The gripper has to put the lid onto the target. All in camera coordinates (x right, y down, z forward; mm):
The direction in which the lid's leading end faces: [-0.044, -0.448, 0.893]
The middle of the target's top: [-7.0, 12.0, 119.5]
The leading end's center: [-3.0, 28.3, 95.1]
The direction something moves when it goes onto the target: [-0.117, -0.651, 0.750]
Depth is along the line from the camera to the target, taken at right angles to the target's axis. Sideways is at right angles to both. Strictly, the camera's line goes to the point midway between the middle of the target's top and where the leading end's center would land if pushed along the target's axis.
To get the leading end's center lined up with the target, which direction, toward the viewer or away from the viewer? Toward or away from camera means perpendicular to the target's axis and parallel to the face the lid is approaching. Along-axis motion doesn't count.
Away
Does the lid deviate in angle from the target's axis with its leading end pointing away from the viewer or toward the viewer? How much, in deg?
Away, 14°
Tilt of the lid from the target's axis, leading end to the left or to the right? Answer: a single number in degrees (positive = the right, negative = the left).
3
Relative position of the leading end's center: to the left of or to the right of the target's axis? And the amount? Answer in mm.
Right, 0.7 mm
